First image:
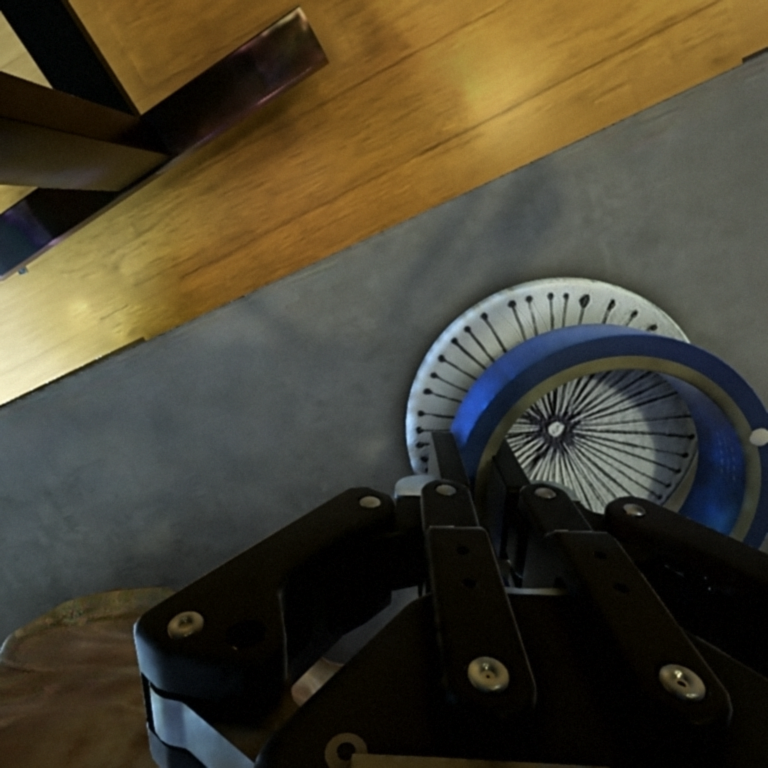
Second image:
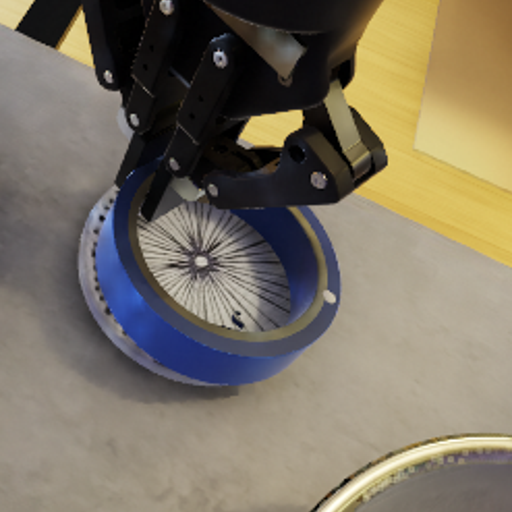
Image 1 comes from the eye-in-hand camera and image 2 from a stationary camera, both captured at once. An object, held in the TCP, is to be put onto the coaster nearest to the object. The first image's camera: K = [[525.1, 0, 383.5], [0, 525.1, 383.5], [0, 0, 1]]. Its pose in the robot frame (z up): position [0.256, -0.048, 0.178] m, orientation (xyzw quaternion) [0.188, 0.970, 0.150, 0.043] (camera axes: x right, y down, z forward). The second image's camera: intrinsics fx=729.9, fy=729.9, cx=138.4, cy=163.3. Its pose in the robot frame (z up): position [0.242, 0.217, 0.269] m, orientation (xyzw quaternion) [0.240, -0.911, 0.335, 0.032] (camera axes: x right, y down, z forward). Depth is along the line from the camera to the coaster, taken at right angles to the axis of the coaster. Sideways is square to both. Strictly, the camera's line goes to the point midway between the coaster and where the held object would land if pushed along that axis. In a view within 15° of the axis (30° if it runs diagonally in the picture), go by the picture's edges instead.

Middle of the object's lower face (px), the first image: (585, 463)
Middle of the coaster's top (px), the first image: (555, 430)
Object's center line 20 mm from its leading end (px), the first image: (610, 487)
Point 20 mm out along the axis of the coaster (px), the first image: (573, 455)
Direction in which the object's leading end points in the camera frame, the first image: [0.01, -0.21, 0.98]
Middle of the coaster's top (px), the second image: (200, 261)
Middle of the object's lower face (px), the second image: (207, 275)
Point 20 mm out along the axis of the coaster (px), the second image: (214, 237)
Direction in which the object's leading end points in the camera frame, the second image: [-0.30, 0.62, 0.72]
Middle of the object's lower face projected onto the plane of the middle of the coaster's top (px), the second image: (200, 285)
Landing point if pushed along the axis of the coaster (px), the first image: (576, 451)
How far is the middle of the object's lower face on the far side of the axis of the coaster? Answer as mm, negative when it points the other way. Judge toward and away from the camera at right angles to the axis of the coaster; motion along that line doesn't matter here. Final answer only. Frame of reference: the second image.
-10.1
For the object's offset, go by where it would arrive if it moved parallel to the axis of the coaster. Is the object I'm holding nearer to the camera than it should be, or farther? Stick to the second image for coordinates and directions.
It's nearer than it should be.
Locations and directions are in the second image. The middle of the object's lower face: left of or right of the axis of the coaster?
Right
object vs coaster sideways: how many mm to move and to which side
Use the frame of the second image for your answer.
5.2 mm, left
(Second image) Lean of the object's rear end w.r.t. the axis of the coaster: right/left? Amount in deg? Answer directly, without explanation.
Right, 3 degrees
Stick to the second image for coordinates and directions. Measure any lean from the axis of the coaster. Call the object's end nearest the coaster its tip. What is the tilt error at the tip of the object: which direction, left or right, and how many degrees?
Left, 3°
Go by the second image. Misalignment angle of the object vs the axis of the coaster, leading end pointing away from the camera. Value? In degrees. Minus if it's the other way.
-5
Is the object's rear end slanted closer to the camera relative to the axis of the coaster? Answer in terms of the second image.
No
